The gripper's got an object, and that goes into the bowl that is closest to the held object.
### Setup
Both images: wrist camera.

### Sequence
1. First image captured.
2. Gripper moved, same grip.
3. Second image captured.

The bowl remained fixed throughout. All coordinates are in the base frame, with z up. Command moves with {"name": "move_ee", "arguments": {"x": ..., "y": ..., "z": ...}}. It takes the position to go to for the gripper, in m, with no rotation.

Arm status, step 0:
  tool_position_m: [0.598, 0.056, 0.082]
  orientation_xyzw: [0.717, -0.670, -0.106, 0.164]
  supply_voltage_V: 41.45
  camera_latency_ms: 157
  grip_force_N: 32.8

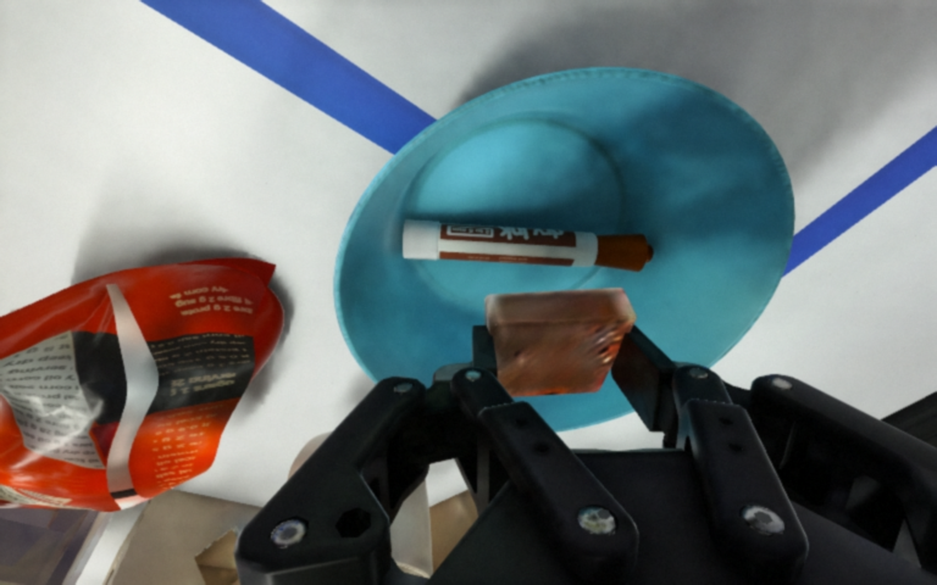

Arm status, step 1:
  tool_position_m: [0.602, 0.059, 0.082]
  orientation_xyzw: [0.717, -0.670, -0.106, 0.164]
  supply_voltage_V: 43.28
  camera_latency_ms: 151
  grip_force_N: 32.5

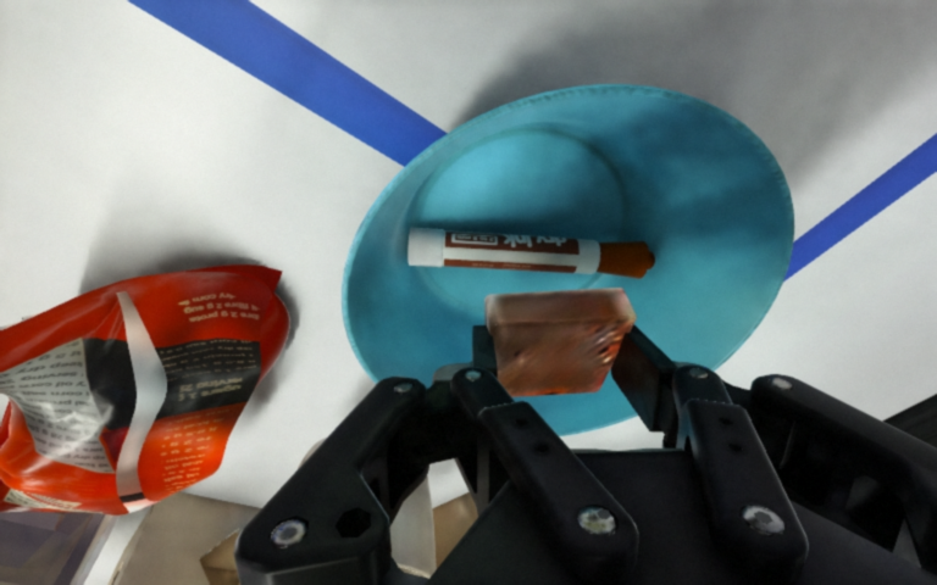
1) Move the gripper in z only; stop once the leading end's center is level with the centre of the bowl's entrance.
{"name": "move_ee", "arguments": {"x": 0.602, "y": 0.059, "z": 0.075}}
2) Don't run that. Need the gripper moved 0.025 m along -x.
{"name": "move_ee", "arguments": {"x": 0.577, "y": 0.059, "z": 0.082}}
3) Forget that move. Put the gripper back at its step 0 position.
{"name": "move_ee", "arguments": {"x": 0.598, "y": 0.056, "z": 0.082}}
